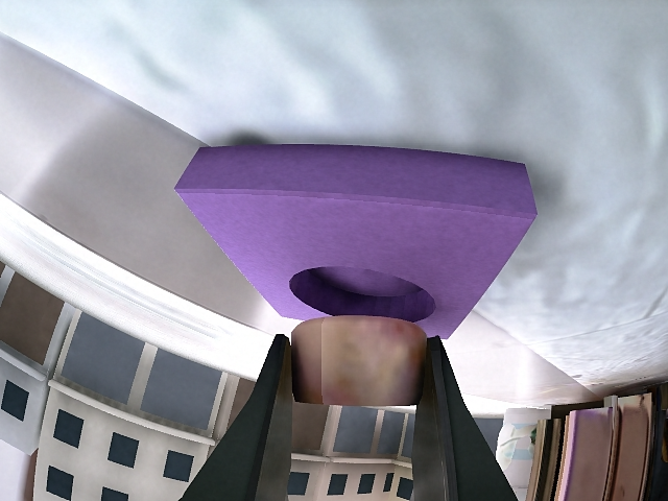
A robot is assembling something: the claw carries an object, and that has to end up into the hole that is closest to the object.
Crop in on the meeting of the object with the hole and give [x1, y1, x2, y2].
[220, 220, 470, 470]
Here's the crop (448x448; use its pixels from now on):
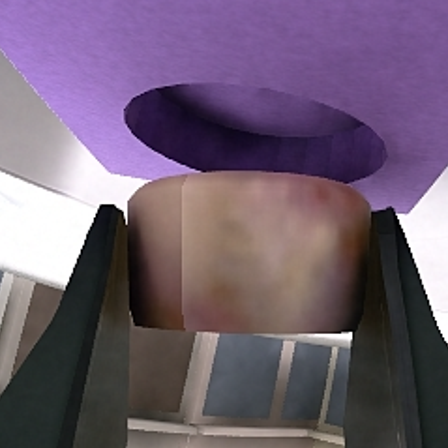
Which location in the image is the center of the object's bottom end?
(249, 202)
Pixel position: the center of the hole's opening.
(253, 146)
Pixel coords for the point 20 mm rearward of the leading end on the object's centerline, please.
(246, 288)
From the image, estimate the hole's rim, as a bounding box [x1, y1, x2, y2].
[123, 83, 387, 188]
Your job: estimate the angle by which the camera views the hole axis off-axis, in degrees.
70
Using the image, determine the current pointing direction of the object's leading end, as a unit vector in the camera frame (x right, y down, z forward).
[0.05, -0.88, 0.47]
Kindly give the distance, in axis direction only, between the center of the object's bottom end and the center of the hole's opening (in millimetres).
9.9
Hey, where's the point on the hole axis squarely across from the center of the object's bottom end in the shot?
(245, 189)
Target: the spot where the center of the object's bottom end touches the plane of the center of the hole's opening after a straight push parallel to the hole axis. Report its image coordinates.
(256, 162)
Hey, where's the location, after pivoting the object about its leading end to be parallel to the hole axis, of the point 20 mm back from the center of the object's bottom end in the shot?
(233, 286)
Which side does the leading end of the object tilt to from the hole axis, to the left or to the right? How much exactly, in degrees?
8° left
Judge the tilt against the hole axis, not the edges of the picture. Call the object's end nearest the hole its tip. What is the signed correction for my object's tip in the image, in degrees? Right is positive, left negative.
8°
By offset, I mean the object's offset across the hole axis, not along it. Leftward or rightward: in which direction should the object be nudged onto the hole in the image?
Leftward
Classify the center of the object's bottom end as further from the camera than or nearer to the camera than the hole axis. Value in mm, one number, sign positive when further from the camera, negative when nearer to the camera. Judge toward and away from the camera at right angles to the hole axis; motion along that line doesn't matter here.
10.5
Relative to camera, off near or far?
Far
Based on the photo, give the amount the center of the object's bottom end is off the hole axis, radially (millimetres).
10.6
